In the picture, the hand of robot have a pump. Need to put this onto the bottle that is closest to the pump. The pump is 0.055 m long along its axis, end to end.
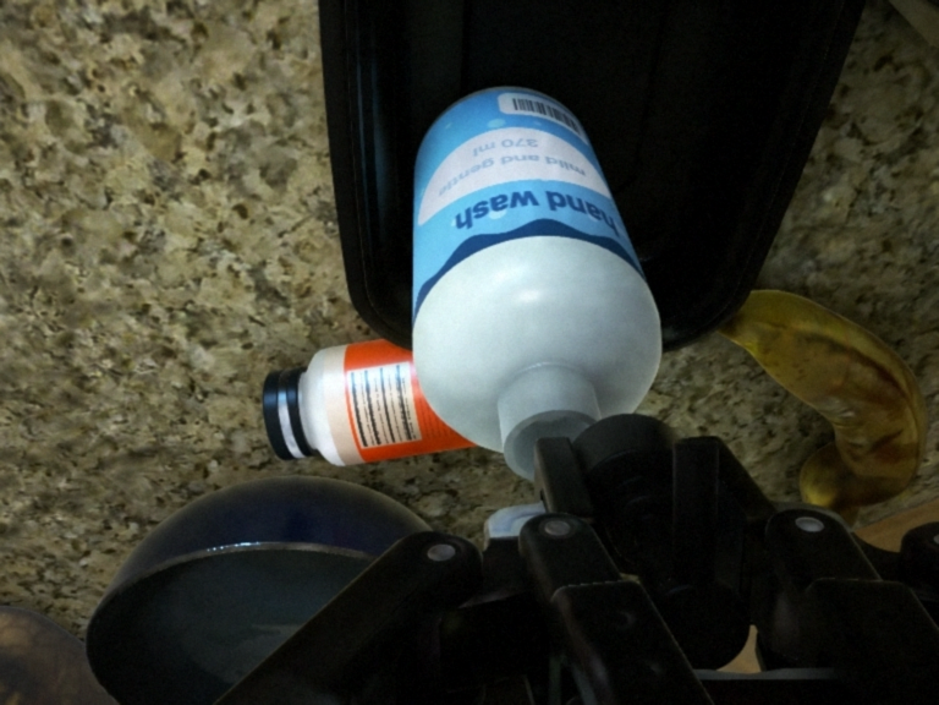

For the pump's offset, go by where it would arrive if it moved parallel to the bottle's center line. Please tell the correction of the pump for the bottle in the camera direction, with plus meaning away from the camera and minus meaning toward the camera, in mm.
+1.4 mm
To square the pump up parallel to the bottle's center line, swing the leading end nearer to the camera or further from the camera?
nearer
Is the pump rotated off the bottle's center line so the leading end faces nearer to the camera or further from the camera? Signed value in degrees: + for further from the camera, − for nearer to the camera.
22
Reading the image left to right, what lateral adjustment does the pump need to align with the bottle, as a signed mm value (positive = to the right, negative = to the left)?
-14.1 mm
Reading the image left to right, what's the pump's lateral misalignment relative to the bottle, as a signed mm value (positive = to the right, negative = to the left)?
+14.1 mm
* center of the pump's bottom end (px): (626, 472)
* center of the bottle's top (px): (555, 448)
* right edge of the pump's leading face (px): (690, 457)
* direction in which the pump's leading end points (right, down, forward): [0.00, -0.28, 0.96]
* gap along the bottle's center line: 12.8 mm
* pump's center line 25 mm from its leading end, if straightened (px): (654, 569)
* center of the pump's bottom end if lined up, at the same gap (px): (563, 490)
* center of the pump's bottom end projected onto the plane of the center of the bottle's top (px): (614, 430)
